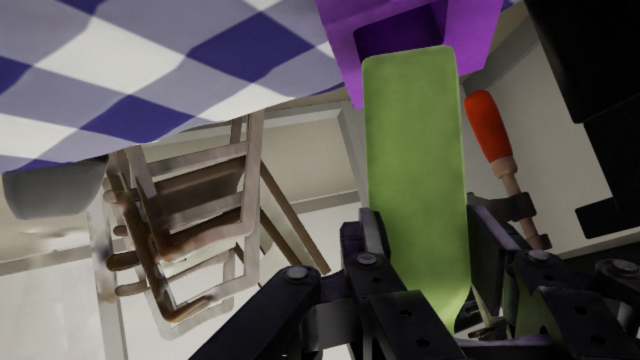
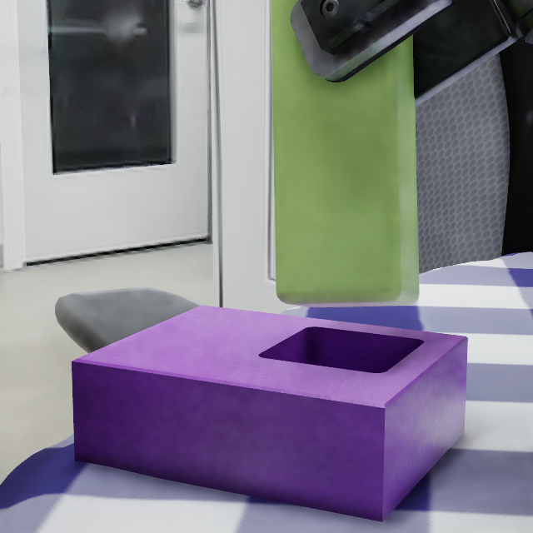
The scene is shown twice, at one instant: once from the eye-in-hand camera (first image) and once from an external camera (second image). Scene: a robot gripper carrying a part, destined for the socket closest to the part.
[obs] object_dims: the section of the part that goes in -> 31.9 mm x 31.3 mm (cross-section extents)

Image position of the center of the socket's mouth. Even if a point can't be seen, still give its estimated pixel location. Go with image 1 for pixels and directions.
[401, 37]

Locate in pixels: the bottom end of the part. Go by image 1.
[411, 62]

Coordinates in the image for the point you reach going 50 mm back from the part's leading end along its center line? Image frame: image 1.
[419, 196]

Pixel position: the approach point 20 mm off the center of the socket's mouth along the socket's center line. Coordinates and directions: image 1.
[417, 84]

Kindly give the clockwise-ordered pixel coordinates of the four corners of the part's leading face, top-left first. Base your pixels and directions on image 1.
[361, 55], [451, 41], [456, 67], [379, 78]

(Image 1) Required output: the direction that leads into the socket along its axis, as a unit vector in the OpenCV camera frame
[-0.25, -0.94, 0.25]

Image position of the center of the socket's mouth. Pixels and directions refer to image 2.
[343, 348]

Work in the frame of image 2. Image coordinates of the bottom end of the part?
[350, 305]

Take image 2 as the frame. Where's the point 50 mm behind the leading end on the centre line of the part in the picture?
[346, 110]

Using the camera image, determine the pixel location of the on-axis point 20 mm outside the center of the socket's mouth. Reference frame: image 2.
[344, 271]

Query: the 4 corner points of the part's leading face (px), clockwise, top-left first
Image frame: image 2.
[275, 304], [398, 301], [419, 305], [308, 308]

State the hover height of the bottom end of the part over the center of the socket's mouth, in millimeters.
11.7 mm

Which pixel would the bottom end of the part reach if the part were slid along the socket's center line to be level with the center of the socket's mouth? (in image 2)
[349, 349]

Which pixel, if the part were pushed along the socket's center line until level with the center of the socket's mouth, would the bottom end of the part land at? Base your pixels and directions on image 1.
[402, 35]

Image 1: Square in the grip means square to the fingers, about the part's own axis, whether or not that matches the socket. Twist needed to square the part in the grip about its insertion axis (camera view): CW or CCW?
CW

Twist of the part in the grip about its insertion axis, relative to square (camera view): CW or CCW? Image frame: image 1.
CCW

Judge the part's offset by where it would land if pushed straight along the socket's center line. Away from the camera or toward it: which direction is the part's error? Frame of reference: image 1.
Toward the camera.

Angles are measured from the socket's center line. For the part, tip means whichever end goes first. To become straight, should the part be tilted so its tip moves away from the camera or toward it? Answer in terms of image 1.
It should be tilted so its tip moves away from the camera.

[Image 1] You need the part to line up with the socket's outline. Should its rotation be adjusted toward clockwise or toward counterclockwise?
It should be adjusted toward clockwise.

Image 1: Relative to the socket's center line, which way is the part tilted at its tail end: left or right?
Left

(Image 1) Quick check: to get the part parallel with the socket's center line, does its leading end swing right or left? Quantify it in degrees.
Left, 14°
